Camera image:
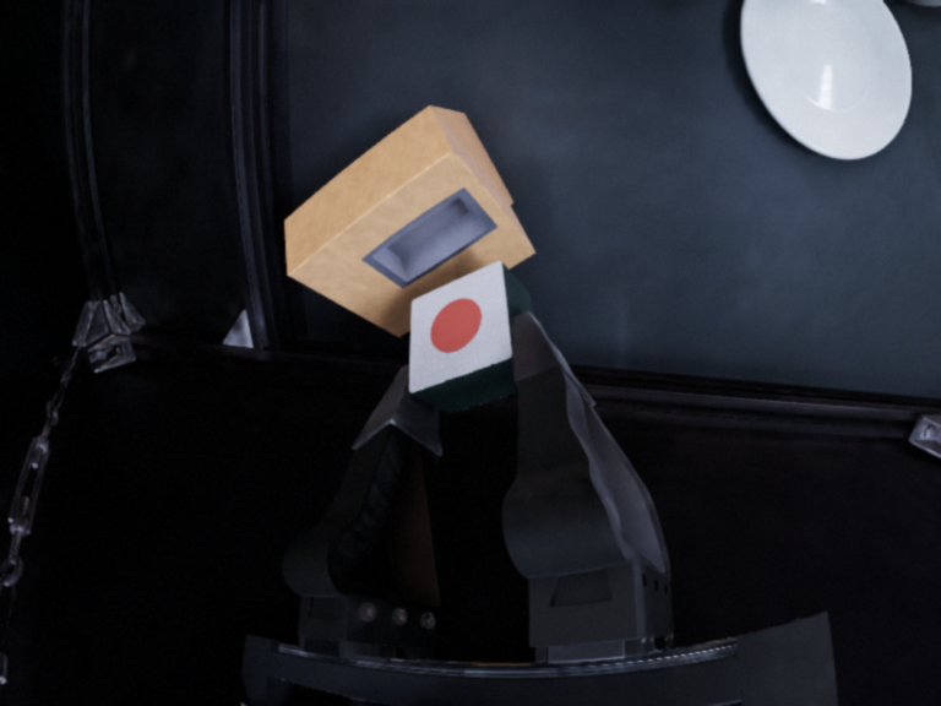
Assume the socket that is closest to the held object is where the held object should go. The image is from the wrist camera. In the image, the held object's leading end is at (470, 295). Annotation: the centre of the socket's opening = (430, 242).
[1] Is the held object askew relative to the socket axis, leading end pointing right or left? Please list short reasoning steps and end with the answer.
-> Leading end at (470, 295)
30 mm back along its center line: (475, 372)
If it were straight, that would be at (498, 369)
The difference has a component of 23.0 px left
At about 3.24 px/mm, that's 23.0 / 3.24 = 7.1 mm
Its rear end leans asin(7.1 / 30) = 14° that way, so its leading end points right
Answer: right
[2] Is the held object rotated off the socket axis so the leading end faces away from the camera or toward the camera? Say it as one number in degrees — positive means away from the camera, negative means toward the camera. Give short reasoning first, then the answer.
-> If it were straight, the held object would be seen about 54° from end-on
It's seen about 51° from end-on
Its rear end leans 54 - 51 = 3° toward the camera, so its leading end points away from the camera
Answer: +3
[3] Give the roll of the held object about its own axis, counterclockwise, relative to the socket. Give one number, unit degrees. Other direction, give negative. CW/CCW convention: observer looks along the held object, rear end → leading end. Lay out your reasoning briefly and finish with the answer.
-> Across its leading end, its midline runs from (428, 314) to (516, 276)
Matched to the socket, that would run from (427, 313) to (517, 277)
So it's rolled about 2° counterclockwise
Answer: +2
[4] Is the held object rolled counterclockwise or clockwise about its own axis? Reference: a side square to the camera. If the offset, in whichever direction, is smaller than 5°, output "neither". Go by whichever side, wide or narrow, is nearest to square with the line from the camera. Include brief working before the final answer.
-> Across its leading end, its midline runs from (428, 314) to (516, 276)
Square to the camera, that would run from (418, 299) to (522, 292)
So it's rolled about 30° counterclockwise
Answer: counterclockwise
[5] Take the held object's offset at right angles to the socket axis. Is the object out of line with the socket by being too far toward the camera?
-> No
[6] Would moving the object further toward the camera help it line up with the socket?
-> Yes
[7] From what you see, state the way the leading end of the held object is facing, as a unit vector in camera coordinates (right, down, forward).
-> [-0.05, -0.85, 0.52]
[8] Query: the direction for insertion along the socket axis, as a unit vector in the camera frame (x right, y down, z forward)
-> [-0.29, -0.82, 0.48]
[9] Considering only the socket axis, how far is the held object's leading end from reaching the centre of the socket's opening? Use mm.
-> 19.0 mm
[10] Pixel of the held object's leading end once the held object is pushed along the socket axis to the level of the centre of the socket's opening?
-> (455, 256)
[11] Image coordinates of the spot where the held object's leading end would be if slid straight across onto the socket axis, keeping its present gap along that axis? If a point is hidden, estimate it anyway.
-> (444, 282)
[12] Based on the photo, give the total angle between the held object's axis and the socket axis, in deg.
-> 14
